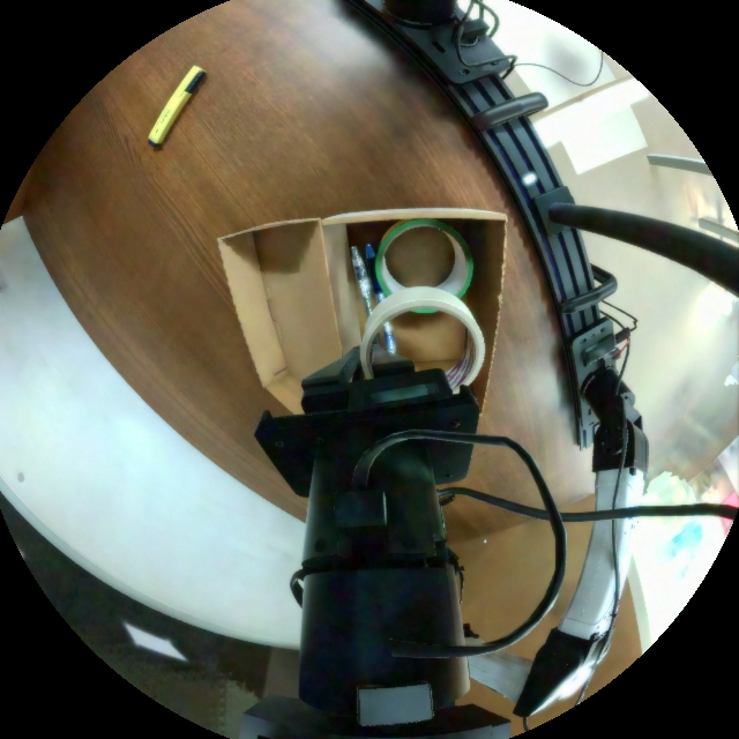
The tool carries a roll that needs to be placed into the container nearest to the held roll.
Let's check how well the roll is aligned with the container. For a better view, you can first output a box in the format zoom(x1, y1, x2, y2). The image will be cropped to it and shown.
zoom(250, 150, 570, 470)
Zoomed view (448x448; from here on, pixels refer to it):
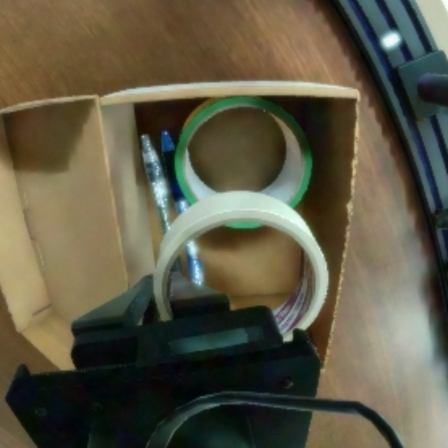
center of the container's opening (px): (235, 256)
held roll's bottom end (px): (238, 267)
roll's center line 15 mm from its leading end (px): (240, 281)
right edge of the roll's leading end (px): (316, 255)
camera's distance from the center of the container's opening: 22.1 cm
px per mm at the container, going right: 1.7
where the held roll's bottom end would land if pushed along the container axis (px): (236, 259)
